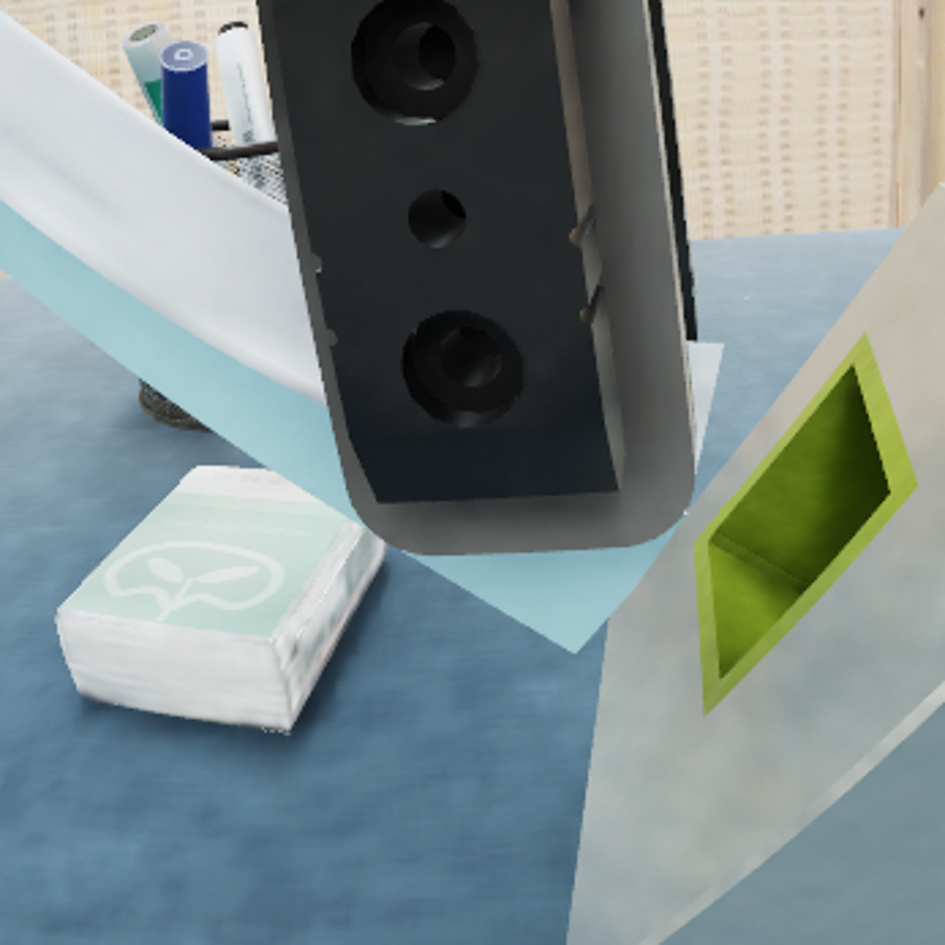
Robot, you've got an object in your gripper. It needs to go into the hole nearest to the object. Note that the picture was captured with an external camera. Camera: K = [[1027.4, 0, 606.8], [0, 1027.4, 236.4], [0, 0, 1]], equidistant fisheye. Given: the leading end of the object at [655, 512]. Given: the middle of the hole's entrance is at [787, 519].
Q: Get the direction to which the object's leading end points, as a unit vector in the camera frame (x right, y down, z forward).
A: [0.85, 0.52, 0.07]

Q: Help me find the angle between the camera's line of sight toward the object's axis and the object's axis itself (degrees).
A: 76

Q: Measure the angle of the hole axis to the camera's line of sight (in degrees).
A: 68

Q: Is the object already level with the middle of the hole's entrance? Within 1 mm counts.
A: No

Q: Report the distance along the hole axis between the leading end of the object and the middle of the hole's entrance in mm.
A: 11.8 mm

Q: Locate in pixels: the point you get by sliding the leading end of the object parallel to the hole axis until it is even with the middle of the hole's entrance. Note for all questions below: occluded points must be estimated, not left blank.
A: [775, 580]

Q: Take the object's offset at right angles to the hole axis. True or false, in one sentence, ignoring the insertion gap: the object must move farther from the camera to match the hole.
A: True, it must move farther from the camera.

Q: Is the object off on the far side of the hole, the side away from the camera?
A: No

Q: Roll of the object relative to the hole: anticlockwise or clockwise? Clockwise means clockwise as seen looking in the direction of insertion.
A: Clockwise

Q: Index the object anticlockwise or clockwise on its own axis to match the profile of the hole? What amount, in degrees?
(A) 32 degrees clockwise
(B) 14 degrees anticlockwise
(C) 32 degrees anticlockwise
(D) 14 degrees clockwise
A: B

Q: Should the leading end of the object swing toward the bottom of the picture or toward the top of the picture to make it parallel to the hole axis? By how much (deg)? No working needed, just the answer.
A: 1 degree down

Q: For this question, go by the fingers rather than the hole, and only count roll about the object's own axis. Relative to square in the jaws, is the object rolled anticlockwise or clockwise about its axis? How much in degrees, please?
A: 16 degrees clockwise
